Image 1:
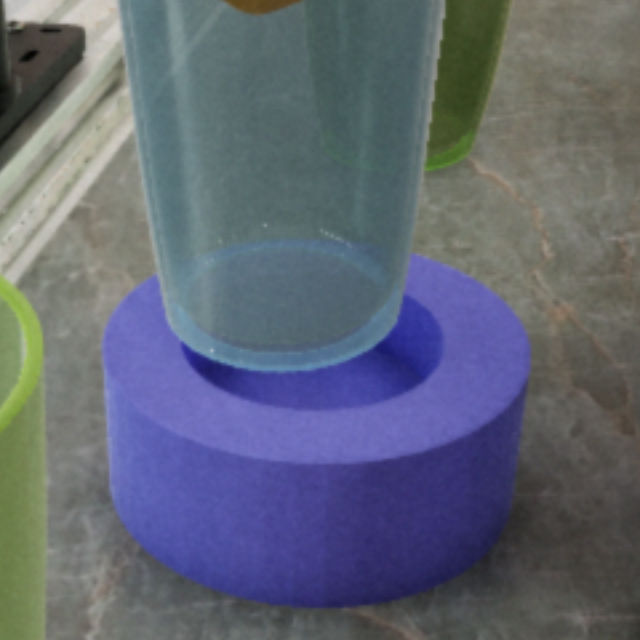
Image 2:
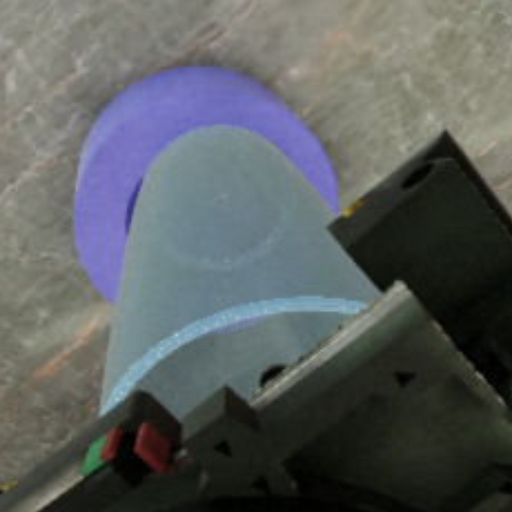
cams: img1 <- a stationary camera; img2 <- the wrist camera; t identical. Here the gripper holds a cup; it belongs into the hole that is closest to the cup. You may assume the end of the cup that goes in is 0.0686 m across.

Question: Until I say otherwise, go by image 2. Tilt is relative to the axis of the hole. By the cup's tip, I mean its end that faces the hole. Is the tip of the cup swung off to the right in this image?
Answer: Yes.

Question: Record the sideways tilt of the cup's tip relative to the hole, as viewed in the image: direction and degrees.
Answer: Right, 3°

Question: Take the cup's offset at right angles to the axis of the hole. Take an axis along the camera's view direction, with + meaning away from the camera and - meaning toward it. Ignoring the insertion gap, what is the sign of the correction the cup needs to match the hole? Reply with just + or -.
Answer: +

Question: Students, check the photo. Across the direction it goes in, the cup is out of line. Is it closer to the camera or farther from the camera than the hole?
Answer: Closer

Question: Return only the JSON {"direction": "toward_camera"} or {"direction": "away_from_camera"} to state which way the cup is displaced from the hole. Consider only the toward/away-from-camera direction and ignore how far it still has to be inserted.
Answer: {"direction": "toward_camera"}

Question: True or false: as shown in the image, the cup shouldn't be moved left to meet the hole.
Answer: False

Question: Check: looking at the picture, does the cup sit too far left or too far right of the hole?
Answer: Too far right
